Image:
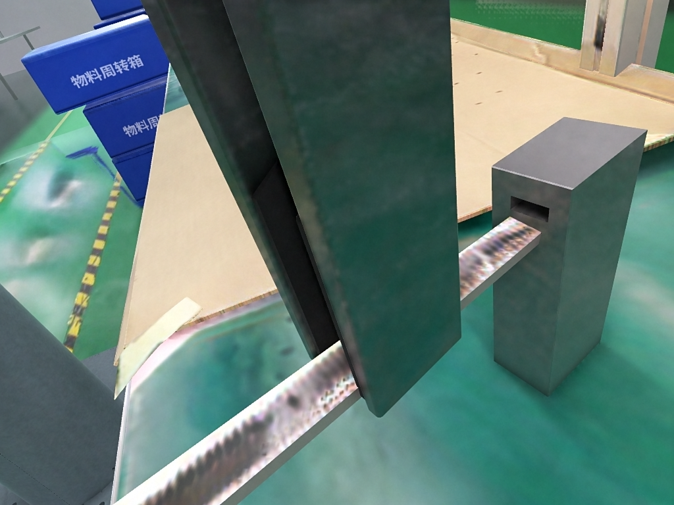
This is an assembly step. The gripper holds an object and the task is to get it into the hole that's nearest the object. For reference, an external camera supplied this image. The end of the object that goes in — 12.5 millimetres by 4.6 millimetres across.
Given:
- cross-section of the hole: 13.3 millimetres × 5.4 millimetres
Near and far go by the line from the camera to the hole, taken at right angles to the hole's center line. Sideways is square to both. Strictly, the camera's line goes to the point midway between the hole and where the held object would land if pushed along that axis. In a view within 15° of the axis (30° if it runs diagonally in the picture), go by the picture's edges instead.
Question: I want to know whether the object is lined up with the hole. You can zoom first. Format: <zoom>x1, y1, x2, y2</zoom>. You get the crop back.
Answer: <zoom>430, 140, 600, 310</zoom>
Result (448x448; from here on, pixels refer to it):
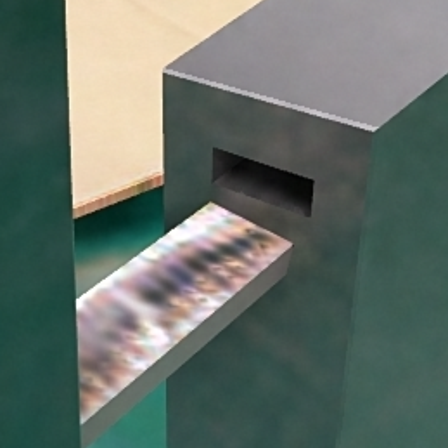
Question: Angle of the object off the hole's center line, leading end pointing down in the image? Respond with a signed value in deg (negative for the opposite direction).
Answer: 1
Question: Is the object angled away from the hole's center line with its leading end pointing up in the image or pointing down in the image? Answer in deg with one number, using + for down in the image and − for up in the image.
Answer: 1
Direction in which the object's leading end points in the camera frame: [0.76, -0.46, 0.46]
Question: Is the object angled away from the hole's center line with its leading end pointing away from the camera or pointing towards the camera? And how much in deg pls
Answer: Away, 7°
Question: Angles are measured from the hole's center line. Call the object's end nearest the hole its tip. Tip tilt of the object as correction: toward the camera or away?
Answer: As correction, the tip should be tilted 7° toward the camera.
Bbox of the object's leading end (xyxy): [205, 203, 300, 264]
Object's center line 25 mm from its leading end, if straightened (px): (118, 340)
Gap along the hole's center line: 0.9 mm
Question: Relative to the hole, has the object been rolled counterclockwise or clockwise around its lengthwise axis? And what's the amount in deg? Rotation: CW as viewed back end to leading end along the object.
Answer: Clockwise, 5°
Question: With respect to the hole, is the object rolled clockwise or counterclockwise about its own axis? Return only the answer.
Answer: Clockwise
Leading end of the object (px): (251, 234)
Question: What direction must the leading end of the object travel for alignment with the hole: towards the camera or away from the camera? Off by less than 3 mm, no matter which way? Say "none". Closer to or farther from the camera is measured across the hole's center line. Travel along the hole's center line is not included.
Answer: Towards
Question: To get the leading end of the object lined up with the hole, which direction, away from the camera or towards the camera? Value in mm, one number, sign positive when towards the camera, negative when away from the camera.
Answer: 6.2
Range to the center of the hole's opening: 14.7 cm
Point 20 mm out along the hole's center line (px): (153, 265)
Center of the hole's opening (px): (260, 181)
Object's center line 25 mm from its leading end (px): (129, 329)
